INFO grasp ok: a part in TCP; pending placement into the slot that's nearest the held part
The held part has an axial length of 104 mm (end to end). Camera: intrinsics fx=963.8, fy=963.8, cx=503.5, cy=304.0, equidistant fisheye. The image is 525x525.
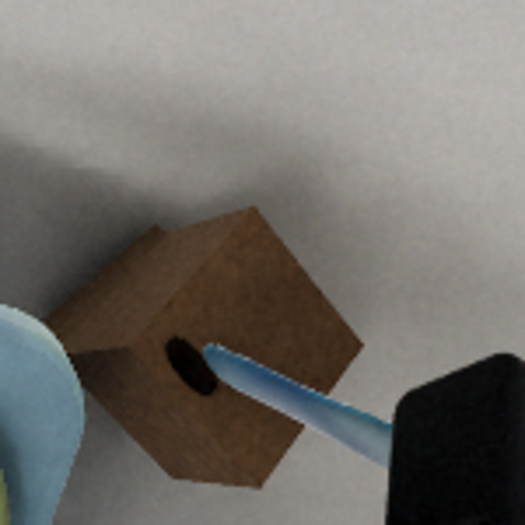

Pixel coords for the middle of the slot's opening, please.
(191, 366)

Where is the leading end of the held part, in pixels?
(210, 359)

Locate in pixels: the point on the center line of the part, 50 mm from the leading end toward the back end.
(340, 423)

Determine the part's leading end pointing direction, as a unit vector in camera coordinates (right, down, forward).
[-0.66, -0.15, 0.74]

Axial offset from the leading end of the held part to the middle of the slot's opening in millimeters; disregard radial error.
20.6 mm

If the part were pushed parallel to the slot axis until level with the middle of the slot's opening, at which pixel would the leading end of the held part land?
(163, 363)

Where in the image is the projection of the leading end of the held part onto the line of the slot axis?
(240, 362)

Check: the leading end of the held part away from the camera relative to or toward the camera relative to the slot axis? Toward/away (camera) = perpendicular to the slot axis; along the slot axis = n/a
Toward

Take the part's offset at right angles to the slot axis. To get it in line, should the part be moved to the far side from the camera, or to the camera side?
To the far side from the camera, 7.0 mm.

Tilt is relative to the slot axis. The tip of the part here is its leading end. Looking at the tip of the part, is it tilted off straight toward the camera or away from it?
Away

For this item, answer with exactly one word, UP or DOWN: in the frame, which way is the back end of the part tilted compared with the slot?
DOWN
